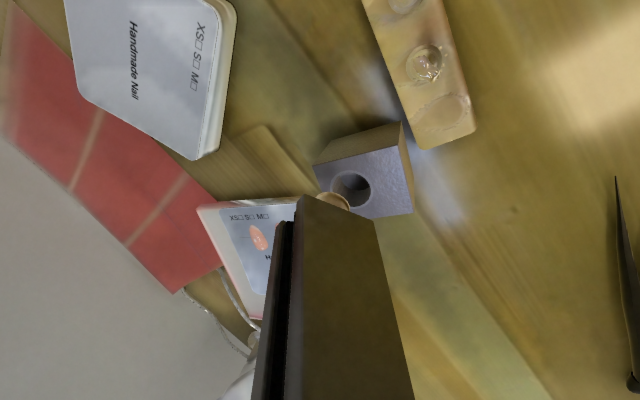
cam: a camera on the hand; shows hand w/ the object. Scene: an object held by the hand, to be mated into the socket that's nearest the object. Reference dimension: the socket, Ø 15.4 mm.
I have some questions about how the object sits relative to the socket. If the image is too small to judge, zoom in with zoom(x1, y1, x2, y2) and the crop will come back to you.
zoom(280, 120, 410, 250)
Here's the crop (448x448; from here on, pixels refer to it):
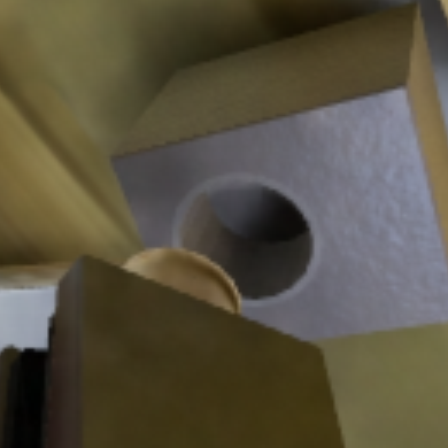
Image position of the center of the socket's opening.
(245, 242)
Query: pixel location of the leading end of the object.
(177, 300)
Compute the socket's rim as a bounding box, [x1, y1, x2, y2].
[180, 181, 313, 299]
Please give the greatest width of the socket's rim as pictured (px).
134
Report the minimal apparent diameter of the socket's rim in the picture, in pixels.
114
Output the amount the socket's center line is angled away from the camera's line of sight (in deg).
31.2
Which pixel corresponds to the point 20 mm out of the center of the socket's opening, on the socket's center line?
(205, 342)
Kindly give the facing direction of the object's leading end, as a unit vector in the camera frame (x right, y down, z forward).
[0.28, -0.59, 0.76]
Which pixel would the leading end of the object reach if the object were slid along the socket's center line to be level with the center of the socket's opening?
(226, 196)
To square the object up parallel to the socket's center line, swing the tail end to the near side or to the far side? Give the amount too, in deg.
4.9° to the near side
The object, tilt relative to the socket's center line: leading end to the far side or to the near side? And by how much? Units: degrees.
4.9° to the near side
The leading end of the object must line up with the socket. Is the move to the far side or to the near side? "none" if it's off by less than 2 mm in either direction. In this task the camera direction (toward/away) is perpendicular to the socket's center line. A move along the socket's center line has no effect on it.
far side
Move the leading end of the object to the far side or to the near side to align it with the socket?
far side
